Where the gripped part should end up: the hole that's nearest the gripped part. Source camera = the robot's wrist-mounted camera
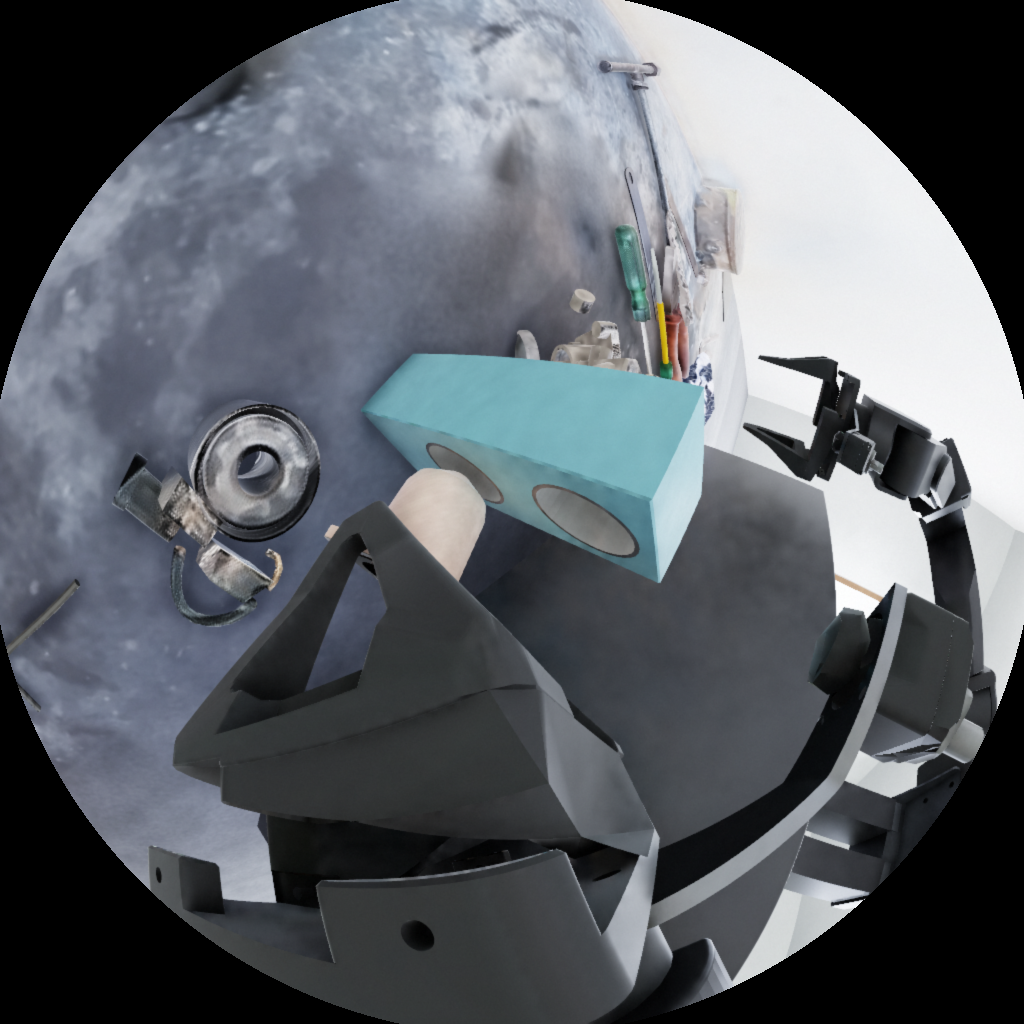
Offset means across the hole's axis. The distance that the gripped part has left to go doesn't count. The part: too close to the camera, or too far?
Too close
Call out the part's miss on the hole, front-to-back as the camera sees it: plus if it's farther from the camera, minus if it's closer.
-6.6 mm
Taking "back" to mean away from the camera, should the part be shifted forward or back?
back
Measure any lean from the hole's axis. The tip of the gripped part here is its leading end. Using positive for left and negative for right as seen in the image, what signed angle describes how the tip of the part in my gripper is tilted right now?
6°
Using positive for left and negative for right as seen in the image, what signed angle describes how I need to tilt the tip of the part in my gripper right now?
-6°
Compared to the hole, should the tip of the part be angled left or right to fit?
Right.
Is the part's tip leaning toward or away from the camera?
It's leaning away from the camera.
